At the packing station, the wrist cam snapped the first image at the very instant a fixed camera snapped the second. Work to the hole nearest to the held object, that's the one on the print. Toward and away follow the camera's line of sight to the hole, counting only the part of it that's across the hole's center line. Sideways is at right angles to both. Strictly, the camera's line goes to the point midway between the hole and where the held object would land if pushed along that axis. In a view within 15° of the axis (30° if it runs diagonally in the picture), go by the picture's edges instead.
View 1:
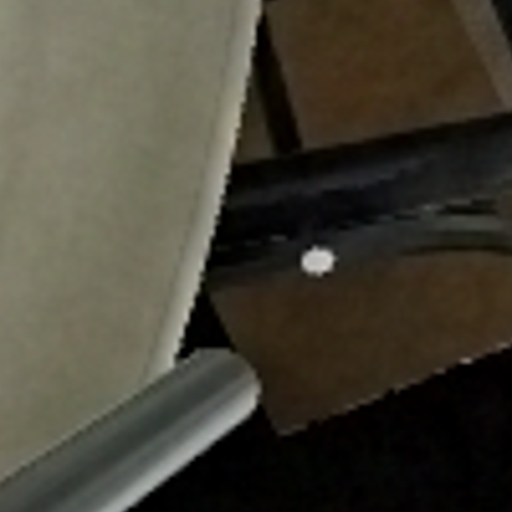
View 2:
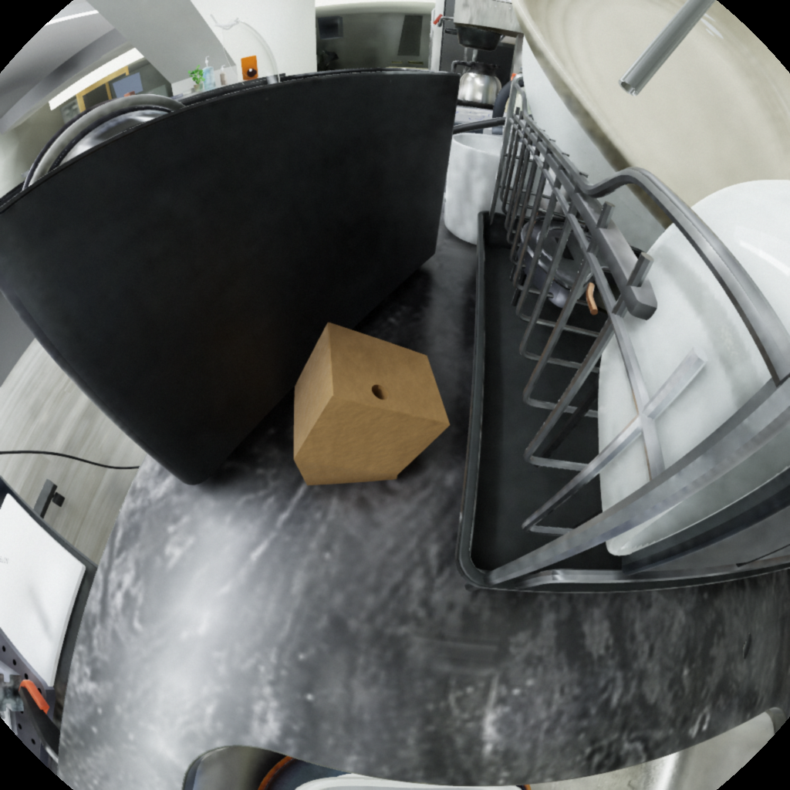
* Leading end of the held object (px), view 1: [216, 388]
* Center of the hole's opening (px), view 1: [468, 187]
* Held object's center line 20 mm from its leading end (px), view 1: [146, 437]
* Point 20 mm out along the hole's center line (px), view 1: [444, 210]
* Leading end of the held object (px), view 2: [628, 87]
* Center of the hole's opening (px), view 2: [380, 392]
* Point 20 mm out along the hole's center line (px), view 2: [408, 355]
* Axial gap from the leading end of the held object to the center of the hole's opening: 133.9 mm
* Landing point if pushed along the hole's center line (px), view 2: [386, 393]
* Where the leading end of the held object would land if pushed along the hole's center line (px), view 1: [455, 169]

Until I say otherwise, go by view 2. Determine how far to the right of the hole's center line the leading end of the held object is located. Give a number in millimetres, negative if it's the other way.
2.0

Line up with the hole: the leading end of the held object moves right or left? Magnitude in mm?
Left, 2.0 mm

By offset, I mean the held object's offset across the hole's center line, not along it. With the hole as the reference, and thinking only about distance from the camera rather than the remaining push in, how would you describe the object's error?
Further from the camera than the target

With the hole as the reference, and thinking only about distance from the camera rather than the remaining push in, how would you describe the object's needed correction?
Closer to the camera
